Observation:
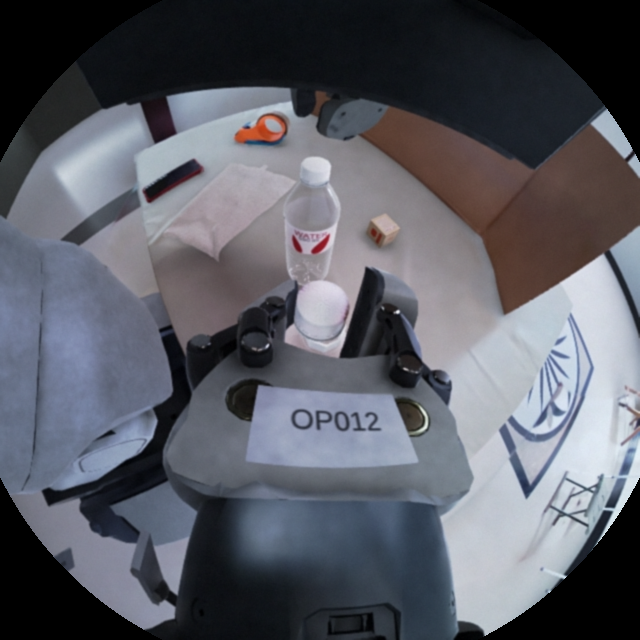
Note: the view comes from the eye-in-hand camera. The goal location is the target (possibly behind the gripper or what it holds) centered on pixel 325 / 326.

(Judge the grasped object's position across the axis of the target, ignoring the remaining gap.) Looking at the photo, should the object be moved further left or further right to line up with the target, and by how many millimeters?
Further right, 5 mm
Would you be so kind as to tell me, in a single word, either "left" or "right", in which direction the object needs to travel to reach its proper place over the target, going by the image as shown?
right
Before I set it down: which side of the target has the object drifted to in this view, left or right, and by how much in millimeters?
Left, 5 millimeters
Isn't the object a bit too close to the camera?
No
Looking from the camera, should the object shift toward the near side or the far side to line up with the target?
Near side
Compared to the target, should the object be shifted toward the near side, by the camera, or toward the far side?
Toward the near side, 3 mm.
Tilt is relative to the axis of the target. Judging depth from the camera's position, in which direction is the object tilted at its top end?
Away from the camera's position
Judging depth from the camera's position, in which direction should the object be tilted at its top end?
Toward the camera's position
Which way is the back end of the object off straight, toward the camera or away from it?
Away from the camera, by 8°.
